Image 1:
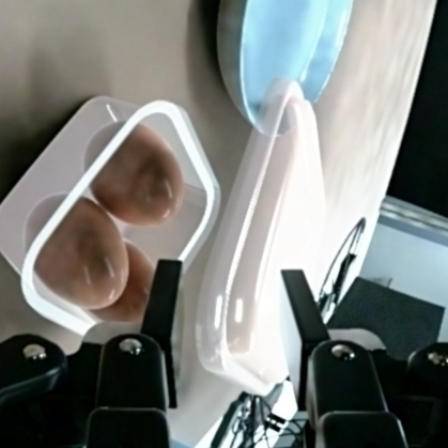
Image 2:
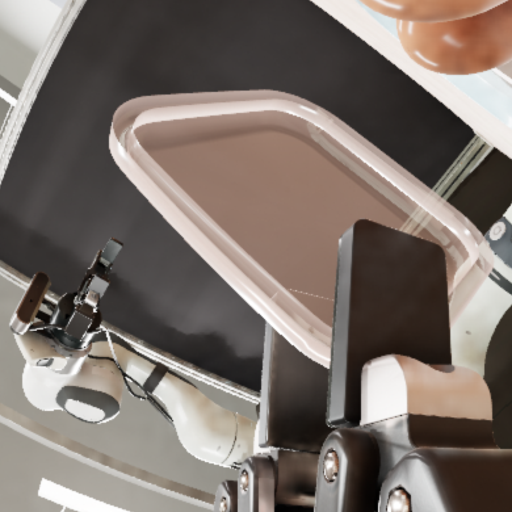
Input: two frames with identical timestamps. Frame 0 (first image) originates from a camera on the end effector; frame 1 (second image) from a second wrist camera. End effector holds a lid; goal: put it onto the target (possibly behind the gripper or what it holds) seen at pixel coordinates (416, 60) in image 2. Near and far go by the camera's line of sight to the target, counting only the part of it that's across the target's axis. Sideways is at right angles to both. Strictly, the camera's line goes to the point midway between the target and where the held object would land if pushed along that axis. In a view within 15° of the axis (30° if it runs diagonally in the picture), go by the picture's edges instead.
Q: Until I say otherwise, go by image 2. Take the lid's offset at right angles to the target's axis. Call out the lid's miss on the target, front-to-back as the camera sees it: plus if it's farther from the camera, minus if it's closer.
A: -1.4 mm

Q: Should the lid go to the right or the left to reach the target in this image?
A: The left

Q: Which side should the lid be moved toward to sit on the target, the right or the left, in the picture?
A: left

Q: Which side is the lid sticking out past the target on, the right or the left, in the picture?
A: right

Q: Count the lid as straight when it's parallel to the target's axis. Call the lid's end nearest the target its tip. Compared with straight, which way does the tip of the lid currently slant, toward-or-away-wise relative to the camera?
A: Toward the camera

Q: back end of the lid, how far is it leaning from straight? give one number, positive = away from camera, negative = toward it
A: +13°

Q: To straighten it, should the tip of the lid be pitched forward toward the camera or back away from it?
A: The tip should be pitched back away from the camera.

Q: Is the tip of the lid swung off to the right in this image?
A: No.

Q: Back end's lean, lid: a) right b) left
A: a
